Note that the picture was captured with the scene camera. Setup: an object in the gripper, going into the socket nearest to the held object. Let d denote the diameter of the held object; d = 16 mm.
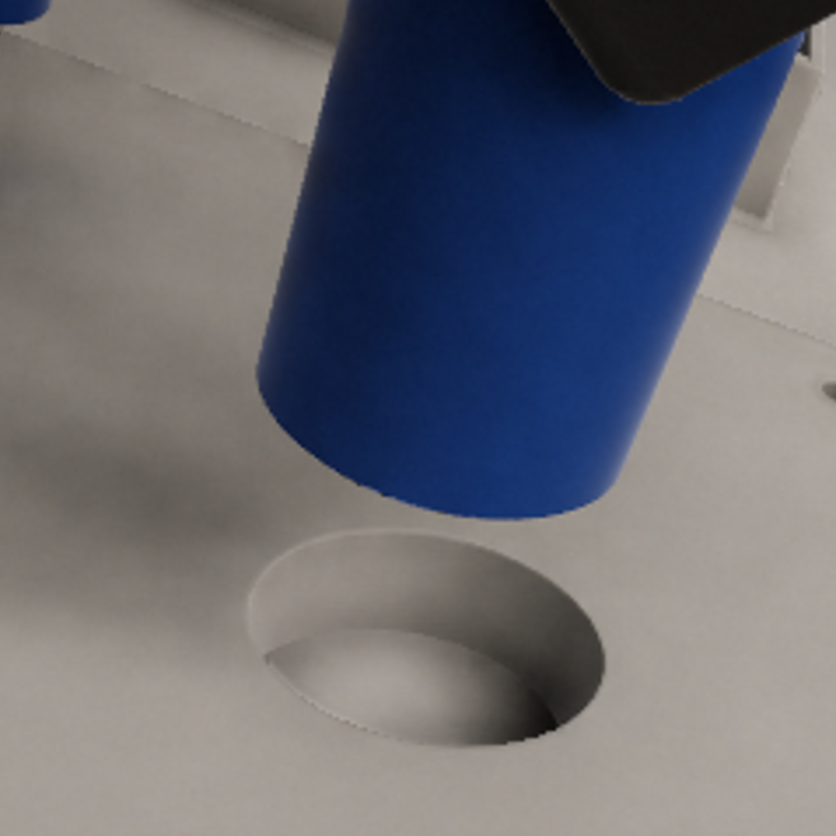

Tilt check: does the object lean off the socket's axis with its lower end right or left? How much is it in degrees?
left, 1 degree
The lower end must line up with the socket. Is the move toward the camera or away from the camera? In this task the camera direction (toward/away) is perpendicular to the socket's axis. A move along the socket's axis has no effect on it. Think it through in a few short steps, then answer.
Lower end at (450, 415), socket at (438, 629)
Gap along the axis ≈ 13.8 mm
Pushed straight in, it lands at (379, 636)
Its miss has a component of 20.9 px toward the camera
Scale that way ≈ 12.17 px/mm
Offset = 20.9 / 12.17 = 1.7 mm
Answer: away
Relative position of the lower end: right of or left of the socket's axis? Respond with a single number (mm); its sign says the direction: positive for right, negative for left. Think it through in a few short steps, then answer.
Lower end at (450, 415), socket at (438, 629)
Gap along the axis ≈ 13.8 mm
Pushed straight in, it lands at (379, 636)
Its miss has a component of 53.3 px left
Scale that way ≈ 21.14 px/mm
Offset = 53.3 / 21.14 = 2.5 mm
Answer: -2.5
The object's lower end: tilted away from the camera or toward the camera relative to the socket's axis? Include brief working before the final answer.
If it were straight, the object would be seen about 59° from end-on
It's seen about 56° from end-on
Its tail end leans 59 - 56 = 3° toward the camera, so its lower end points away from the camera
Answer: away
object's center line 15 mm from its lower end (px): (544, 137)
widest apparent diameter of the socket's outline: 359 px
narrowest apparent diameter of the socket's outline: 205 px
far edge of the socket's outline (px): (465, 539)
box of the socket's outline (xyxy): [249, 529, 602, 743]
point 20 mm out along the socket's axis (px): (547, 308)
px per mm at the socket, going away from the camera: 11.8
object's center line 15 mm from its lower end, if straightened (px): (542, 127)
